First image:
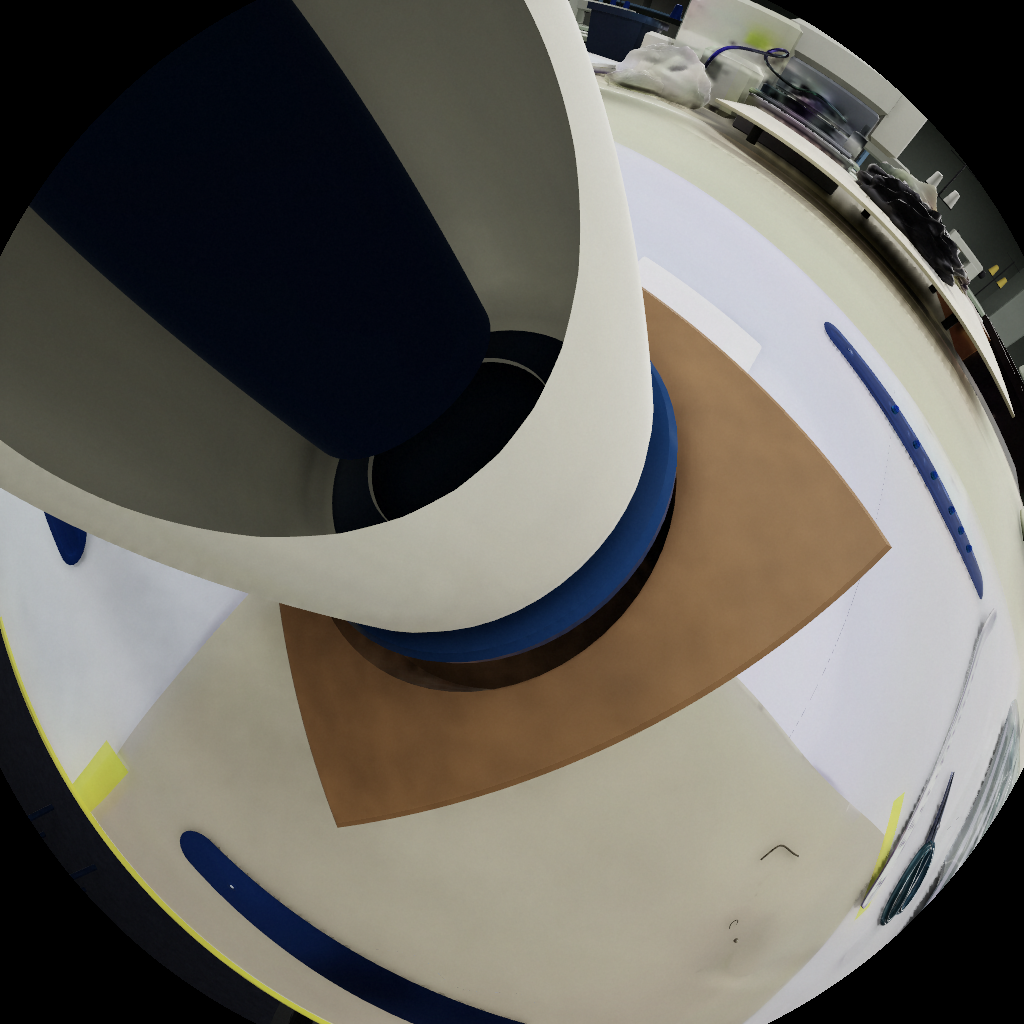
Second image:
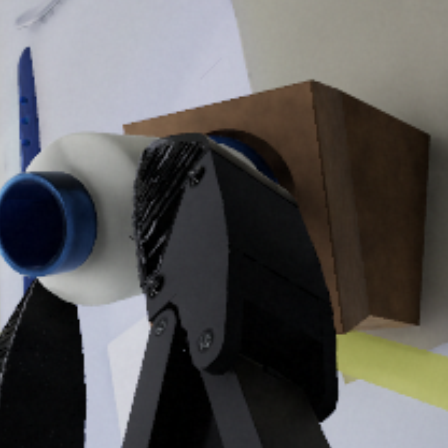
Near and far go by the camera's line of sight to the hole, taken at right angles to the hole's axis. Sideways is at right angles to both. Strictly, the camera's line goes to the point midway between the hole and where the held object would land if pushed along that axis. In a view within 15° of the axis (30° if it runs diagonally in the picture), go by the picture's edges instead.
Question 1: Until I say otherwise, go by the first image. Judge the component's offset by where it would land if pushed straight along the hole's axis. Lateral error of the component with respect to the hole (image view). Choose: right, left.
Right
